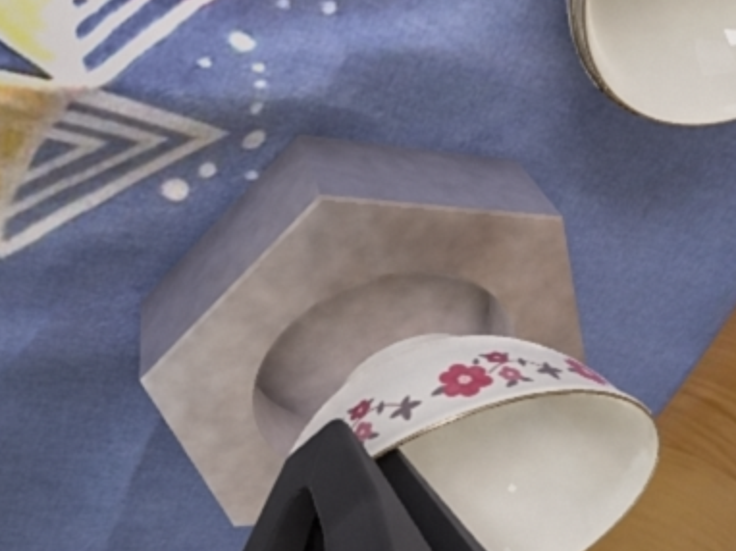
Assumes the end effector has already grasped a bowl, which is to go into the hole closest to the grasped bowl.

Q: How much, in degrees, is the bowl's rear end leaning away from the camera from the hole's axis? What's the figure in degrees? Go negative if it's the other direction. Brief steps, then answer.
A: Leading end at (410, 386)
30 mm back along its center line: (456, 498)
If it were straight, that would be at (449, 489)
The difference has a component of 12.1 px further from the camera
At about 2.78 px/mm, that's 12.1 / 2.78 = 4.4 mm
Its rear end leans asin(4.4 / 30) = 8° that way, so its leading end points nearer to the camera
=> 8

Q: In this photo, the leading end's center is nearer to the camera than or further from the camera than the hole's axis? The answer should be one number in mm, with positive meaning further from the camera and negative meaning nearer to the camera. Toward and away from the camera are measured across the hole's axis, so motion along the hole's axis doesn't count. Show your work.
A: Leading end at (410, 386), hole at (390, 381)
Gap along the axis ≈ 33.4 mm
Pushed straight in, it lands at (377, 300)
Its miss has a component of 79.4 px nearer to the camera
Scale that way ≈ 2.44 px/mm
Offset = 79.4 / 2.44 = 32.5 mm
=> -32.5

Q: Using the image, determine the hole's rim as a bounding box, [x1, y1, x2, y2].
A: [252, 271, 515, 476]

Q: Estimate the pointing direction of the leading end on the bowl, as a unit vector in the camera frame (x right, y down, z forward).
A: [-0.33, -0.58, 0.74]

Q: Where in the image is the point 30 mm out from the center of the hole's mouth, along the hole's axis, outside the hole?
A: (418, 461)

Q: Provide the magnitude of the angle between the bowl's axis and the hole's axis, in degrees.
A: 8°
